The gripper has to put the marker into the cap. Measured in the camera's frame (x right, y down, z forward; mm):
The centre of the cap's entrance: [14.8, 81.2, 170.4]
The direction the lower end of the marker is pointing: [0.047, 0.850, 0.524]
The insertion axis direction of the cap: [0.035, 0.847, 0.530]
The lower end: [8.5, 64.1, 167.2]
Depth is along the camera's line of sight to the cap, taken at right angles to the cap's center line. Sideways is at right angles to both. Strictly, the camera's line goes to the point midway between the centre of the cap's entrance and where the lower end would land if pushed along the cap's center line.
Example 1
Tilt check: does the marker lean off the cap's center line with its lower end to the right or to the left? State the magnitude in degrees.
right, 1°
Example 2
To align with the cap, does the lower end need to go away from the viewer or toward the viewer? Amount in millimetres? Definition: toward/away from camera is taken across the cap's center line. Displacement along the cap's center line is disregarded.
toward, 6.0 mm
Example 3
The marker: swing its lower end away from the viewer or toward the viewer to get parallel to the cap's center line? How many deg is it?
0°
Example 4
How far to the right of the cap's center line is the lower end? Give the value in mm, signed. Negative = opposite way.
-6.1
